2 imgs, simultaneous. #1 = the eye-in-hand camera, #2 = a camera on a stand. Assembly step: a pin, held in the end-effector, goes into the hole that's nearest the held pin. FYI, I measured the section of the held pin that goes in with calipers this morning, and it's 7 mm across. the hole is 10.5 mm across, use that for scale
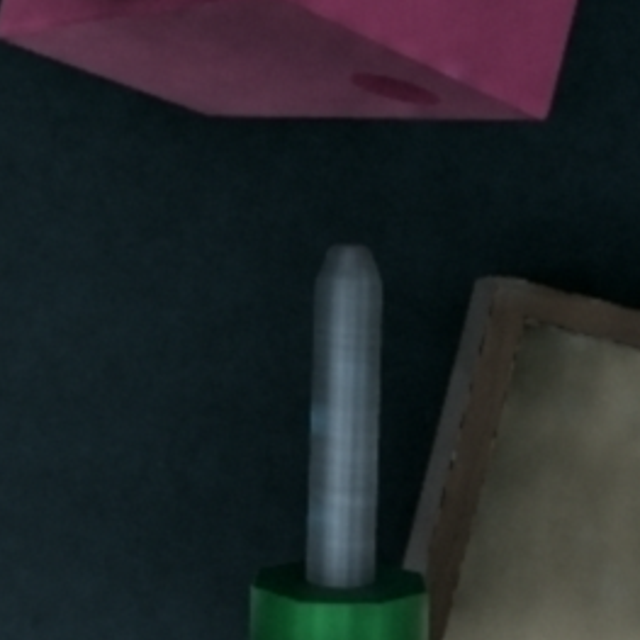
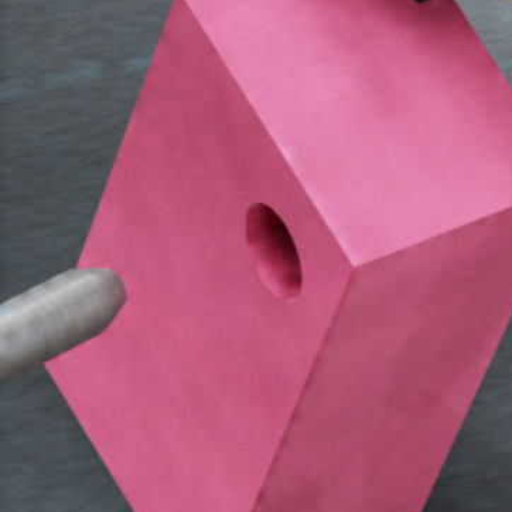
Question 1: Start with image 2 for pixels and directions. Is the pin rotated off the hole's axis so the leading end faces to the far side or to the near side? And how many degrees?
12 degrees to the far side

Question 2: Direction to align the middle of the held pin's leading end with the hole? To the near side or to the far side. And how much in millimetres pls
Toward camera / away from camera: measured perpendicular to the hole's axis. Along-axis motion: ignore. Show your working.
Image 2: leading end at [113, 287], hole at [273, 252]
Image 1: leading end at [349, 245], hole at [394, 89]
Let g be the gap along the axis, d the offset away from image 2's camera, and s the offset downward in image 2
s ≈ -2.5 mm
In image 2 it looks 15.8 mm out along the axis: 0.9 g + 0.43 d = 15.8
In image 1 it looks -0.4 mm across the axis (right is positive): -0.88 d + 0.47 s = -0.4
Solving: g = 18.0 mm, d = -0.9 mm
=> 0.9 mm to the far side

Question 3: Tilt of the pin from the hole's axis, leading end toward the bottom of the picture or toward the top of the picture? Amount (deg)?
5 degrees up
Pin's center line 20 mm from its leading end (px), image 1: [344, 435]
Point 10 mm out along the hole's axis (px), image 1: [371, 178]
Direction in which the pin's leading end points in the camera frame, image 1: [0.03, -1.00, 0.03]
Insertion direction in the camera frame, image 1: [0.25, -0.97, 0.01]
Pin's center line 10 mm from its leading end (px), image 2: [38, 325]
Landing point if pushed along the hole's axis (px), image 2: [267, 227]
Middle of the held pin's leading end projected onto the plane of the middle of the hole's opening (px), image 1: [391, 83]

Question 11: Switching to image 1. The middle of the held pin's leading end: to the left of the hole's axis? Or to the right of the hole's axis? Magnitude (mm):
0.4 mm left
